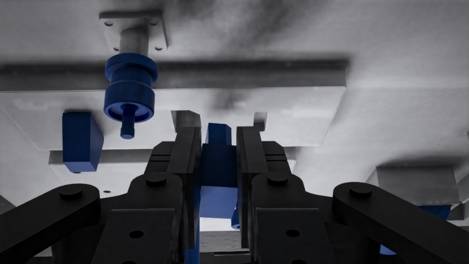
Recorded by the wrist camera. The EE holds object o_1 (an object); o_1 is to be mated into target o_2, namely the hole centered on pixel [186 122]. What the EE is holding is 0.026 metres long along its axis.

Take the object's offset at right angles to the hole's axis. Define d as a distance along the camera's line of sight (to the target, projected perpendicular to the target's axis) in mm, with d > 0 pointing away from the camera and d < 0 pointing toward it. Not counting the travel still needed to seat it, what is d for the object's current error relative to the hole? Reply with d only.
-6

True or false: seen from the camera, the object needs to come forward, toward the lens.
False

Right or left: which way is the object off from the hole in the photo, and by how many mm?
Right, 11 mm

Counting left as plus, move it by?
11 mm

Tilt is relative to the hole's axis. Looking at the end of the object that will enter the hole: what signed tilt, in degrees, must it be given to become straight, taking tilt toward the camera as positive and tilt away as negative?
11°
